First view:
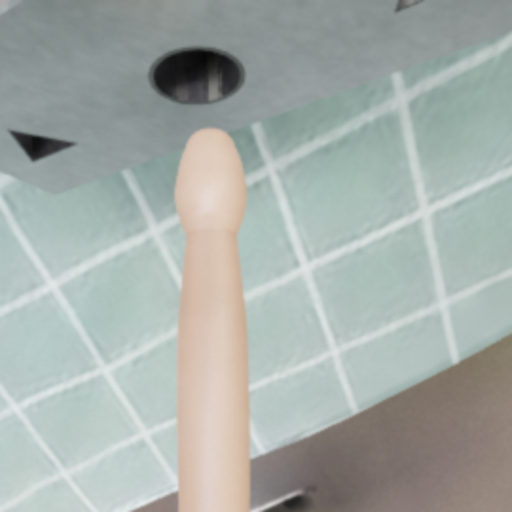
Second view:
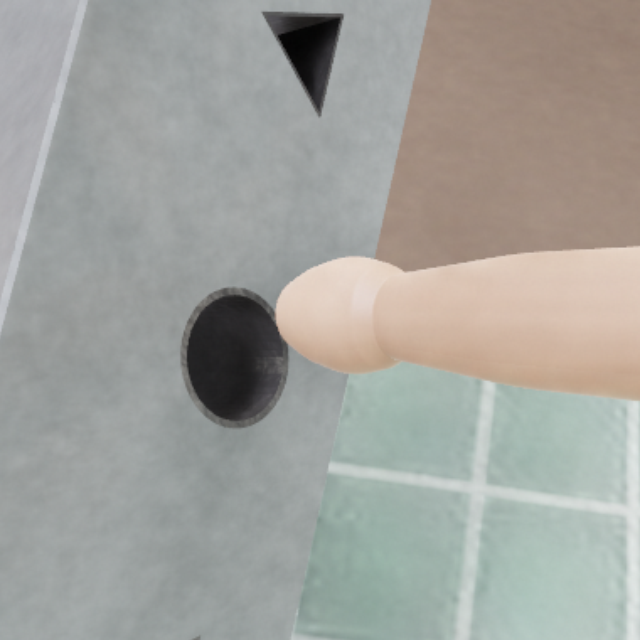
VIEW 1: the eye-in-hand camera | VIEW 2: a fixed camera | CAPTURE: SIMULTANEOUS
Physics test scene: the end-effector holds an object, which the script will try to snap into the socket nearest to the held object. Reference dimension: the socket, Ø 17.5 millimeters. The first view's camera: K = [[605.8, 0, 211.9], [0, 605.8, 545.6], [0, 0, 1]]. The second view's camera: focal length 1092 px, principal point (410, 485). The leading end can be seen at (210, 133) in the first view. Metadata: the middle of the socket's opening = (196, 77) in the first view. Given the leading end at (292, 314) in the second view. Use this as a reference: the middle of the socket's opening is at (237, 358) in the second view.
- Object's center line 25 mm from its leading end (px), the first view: (211, 270)
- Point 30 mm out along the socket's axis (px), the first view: (200, 236)
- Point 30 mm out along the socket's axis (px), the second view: (398, 358)
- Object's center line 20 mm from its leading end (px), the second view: (410, 317)
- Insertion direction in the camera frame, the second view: [-0.76, -0.08, 0.65]
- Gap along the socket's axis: 13 mm
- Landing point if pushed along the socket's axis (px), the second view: (228, 316)
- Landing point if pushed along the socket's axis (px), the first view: (208, 60)
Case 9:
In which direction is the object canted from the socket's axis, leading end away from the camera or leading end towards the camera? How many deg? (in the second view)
1 degree towards
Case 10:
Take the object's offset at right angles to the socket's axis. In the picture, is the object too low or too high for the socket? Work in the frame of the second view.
It's too high in the picture.
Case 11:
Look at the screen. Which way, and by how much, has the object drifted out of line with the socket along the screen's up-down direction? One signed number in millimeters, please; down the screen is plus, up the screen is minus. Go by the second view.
-6 mm
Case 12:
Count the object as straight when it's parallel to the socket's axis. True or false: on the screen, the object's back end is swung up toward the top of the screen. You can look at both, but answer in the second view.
False
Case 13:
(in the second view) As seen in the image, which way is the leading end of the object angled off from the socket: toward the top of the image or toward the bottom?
top
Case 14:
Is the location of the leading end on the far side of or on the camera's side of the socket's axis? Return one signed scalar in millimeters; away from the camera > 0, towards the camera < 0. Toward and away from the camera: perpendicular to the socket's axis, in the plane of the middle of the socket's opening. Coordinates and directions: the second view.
-1
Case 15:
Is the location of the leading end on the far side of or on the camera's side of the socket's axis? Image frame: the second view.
Camera's side
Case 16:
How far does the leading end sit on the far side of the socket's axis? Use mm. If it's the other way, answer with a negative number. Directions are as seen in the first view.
-5
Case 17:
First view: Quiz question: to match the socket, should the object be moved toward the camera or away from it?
Away from it
